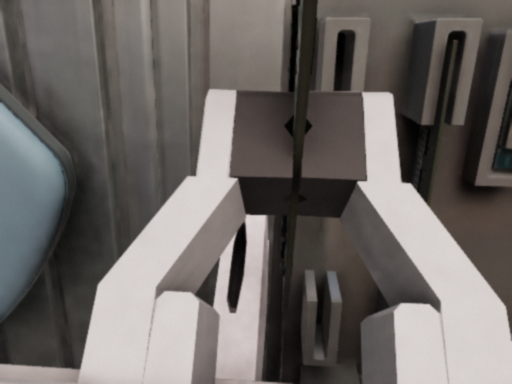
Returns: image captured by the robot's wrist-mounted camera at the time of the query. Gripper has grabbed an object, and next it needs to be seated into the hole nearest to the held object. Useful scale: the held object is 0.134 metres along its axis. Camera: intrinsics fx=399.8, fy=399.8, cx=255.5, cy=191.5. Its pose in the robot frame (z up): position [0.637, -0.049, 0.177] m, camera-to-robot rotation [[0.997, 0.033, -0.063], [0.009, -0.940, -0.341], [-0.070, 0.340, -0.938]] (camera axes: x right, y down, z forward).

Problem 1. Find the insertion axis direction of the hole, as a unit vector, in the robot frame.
[0.00, -0.85, -0.53]
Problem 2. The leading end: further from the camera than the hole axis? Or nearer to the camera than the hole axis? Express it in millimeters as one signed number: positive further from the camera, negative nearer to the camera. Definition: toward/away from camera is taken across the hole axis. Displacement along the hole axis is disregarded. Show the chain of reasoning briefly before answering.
Leading end at (285, 273), hole at (238, 262)
Gap along the axis ≈ 1.0 mm
Pushed straight in, it lands at (285, 274)
Its miss has a component of 14.5 px nearer to the camera
Scale that way ≈ 2.75 px/mm
Offset = 14.5 / 2.75 = 5.3 mm
So: -5.3
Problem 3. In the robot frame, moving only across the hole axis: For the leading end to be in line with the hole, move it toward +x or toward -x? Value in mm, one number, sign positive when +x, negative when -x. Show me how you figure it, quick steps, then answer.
Move to the right ≈ -15.4 mm, along [1.00, 0.05, -0.08]
Move further from the camera ≈ 5.3 mm, along [-0.09, 0.53, -0.84]
x: -15.4 × 1.0 + 5.3 × -0.09 = -15.9 mm
So: -15.9
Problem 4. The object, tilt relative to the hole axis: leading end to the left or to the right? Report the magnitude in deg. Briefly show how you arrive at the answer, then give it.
Leading end at (285, 273)
50 mm back along its center line: (292, 178)
If it were straight, that would be at (291, 172)
The difference has a component of 0.5 px to the left
At about 4.48 px/mm, that's 0.5 / 4.48 = 0.1 mm
Its tail end leans asin(0.1 / 50) = 0° that way
So: 0°
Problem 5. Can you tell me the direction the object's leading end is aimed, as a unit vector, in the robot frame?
[0.00, -0.83, -0.56]
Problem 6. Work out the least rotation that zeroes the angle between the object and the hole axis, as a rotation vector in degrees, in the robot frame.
[-2, 0, 0]
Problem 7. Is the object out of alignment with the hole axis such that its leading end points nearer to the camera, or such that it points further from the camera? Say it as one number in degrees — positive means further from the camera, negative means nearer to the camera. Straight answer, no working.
+2
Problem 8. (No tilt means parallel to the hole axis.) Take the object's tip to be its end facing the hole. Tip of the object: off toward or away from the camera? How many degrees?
Away, 2°
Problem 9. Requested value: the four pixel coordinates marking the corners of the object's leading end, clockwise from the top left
(284, 232), (288, 232), (286, 321), (281, 320)
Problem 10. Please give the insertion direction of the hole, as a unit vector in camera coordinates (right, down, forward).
[0.03, 0.62, 0.79]
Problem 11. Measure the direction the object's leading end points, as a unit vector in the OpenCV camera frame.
[0.03, 0.59, 0.81]
